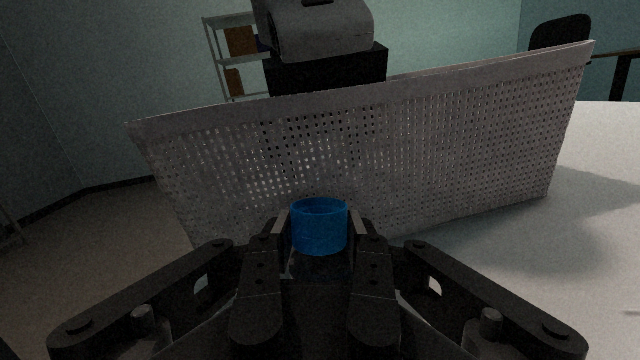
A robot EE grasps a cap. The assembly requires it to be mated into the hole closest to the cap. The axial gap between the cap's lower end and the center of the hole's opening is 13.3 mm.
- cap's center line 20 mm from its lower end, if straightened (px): x=313, y=214
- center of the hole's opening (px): x=331, y=255
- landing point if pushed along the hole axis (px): x=323, y=261
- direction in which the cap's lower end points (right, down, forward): [0.02, 0.98, 0.20]
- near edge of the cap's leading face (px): x=322, y=257
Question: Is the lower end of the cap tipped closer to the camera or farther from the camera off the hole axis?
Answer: closer
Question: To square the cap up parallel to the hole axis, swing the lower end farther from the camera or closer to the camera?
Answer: farther
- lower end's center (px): x=319, y=243
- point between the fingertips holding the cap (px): x=319, y=228
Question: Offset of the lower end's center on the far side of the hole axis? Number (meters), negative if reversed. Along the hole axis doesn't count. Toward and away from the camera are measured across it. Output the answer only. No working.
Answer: -0.0036
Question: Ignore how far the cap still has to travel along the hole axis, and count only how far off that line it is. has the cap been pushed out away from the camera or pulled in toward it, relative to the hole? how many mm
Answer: pulled in toward the camera, 3.6 mm
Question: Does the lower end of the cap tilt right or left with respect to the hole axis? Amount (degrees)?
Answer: left, 9.3°
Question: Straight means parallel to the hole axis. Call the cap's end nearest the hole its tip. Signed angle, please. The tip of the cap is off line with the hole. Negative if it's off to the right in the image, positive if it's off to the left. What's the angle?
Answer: 9.3°
